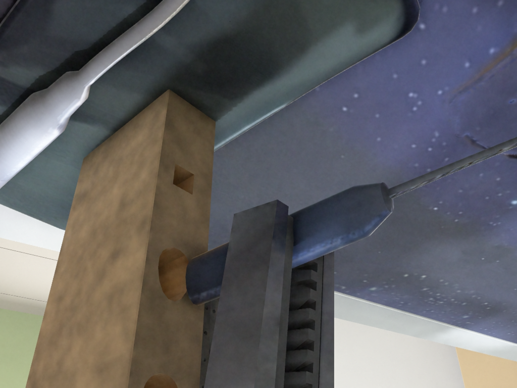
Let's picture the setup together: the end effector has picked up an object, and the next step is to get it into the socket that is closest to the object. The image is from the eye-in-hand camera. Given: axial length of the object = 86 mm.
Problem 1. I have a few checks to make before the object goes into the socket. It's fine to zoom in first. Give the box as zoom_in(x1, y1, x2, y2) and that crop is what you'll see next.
zoom_in(60, 118, 330, 388)
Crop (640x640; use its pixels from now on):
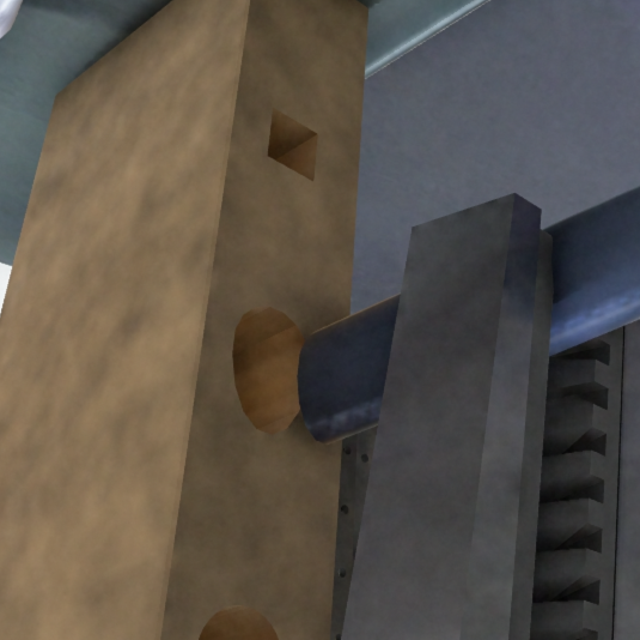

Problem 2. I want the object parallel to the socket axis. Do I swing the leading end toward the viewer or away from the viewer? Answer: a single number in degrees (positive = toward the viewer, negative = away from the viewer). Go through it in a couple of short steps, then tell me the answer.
Leading end at [321, 388]
30 mm back along its center line: [541, 296]
If it were straight, that would be at [543, 293]
The difference has a component of 2.7 px toward the viewer
At about 5.95 px/mm, that's 2.7 / 5.95 = 0.5 mm
Its back end leans asin(0.5 / 30) = 1° that way, so its leading end points away from the viewer
=> 1

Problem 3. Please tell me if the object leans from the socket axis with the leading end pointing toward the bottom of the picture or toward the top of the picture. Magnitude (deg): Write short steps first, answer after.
Leading end at [321, 388]
30 mm back along its center line: [541, 296]
If it were straight, that would be at [543, 293]
The difference has a component of 2.4 px toward the bottom of the picture
At about 11.11 px/mm, that's 2.4 / 11.11 = 0.2 mm
Its back end leans asin(0.2 / 30) = 0° that way
=> 0 degrees

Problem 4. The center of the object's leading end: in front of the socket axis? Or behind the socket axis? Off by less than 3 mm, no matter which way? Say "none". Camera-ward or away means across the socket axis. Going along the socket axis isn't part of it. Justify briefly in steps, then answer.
Leading end at [321, 388], socket at [270, 368]
Gap along the axis ≈ 1.1 mm
Pushed straight in, it lands at [314, 391]
Its miss has a component of 31.9 px away from the viewer
Scale that way ≈ 6.97 px/mm
Offset = 31.9 / 6.97 = 4.6 mm
=> Behind

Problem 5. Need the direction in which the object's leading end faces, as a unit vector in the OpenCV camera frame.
[-0.73, 0.38, 0.56]

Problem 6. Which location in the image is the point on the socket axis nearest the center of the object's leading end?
[277, 365]

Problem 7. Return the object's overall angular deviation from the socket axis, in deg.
1
